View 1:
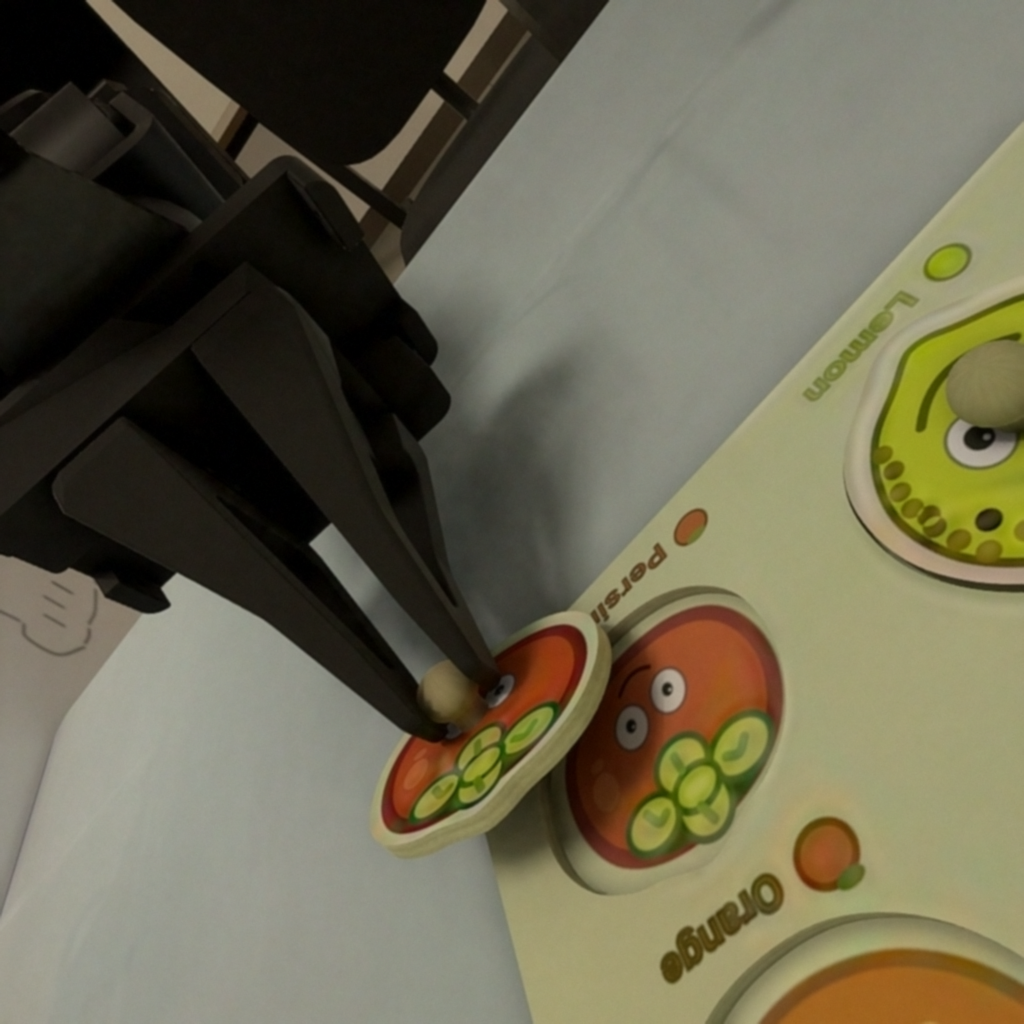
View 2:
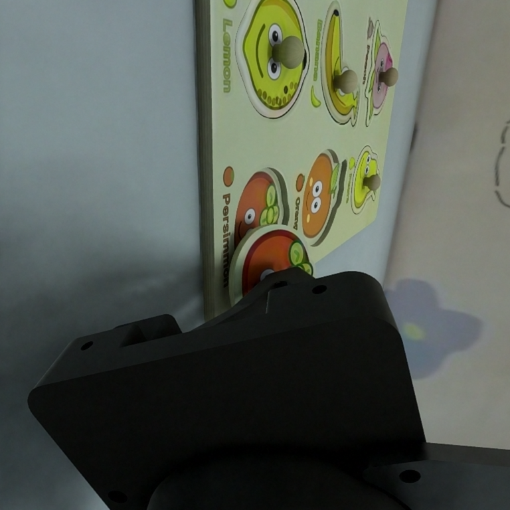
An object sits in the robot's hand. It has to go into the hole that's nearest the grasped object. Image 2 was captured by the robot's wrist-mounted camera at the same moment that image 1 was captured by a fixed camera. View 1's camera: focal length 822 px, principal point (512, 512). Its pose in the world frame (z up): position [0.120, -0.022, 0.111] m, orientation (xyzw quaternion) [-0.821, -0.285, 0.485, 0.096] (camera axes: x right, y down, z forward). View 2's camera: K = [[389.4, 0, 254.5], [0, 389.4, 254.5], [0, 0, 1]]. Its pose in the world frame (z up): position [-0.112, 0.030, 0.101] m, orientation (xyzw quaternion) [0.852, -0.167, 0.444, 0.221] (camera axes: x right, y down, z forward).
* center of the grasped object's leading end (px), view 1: (494, 733)
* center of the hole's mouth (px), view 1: (646, 730)
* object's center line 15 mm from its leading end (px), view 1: (438, 678)
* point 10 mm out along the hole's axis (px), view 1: (606, 711)
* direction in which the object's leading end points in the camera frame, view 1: [0.65, 0.71, 0.26]
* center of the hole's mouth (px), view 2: (263, 226)
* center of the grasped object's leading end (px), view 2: (272, 281)
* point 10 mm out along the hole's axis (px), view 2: (281, 230)
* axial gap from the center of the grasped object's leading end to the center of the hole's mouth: 13.5 mm
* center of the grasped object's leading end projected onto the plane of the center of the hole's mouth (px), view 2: (248, 274)
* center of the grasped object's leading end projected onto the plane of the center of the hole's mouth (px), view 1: (548, 754)
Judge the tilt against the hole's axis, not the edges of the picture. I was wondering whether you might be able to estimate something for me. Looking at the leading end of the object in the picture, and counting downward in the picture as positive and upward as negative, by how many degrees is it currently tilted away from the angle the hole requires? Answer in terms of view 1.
+20°
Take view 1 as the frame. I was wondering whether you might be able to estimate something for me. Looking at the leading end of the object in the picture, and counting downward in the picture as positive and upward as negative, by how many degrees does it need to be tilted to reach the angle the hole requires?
-20°
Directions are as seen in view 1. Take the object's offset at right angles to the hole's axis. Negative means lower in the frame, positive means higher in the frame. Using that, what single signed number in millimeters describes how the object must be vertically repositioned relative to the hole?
+10.6 mm
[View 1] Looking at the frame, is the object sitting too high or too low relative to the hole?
Too low
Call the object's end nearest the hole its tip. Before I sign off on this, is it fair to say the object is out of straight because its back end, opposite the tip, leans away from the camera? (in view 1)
Yes
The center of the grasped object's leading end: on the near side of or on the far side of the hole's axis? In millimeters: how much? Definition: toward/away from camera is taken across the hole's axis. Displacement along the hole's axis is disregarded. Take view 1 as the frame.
far side, 21.5 mm
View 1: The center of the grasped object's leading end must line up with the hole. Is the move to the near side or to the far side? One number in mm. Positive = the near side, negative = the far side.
21.5
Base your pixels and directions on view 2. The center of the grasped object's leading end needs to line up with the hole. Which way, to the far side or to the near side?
far side
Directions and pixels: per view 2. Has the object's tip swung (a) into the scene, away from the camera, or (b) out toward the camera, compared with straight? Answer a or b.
a
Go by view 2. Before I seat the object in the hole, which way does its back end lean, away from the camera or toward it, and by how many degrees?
Toward the camera, by 22 degrees.
